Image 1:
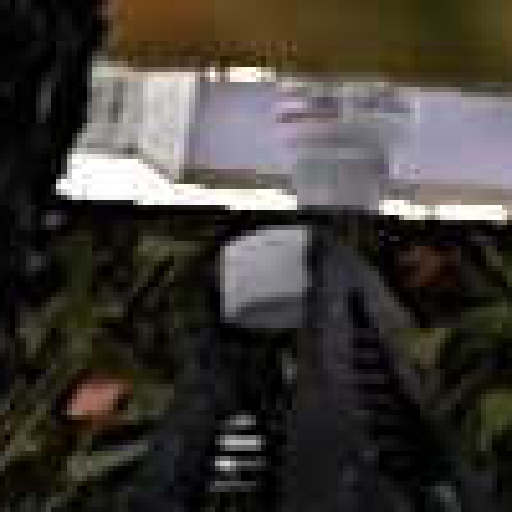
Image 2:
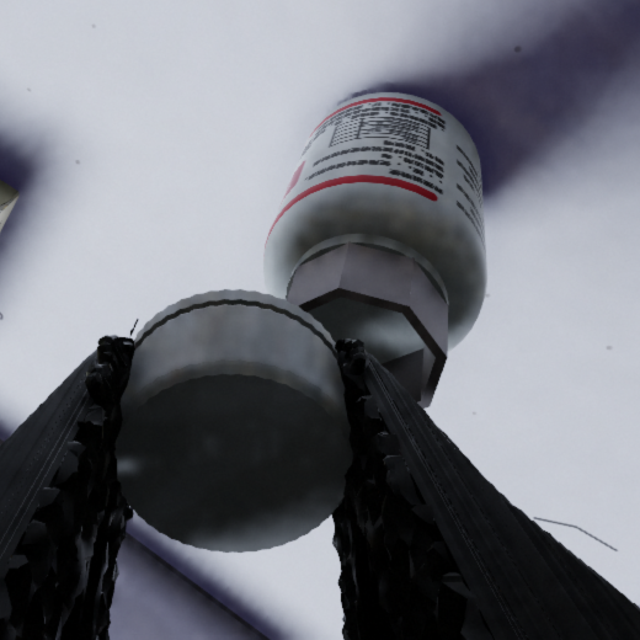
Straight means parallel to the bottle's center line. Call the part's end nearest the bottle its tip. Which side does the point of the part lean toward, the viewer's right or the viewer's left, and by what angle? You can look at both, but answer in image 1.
The viewer's left, 8°
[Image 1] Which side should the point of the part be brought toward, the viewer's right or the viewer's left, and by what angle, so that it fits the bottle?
The viewer's right, 8°
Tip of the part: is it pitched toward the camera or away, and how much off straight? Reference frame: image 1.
Away, 13°
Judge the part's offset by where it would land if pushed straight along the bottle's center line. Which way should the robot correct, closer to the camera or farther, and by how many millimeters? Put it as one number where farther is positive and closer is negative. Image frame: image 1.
-9.3 mm
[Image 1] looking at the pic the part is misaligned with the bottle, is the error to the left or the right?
to the left
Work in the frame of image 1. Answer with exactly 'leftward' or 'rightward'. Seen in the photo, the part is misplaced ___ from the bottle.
leftward
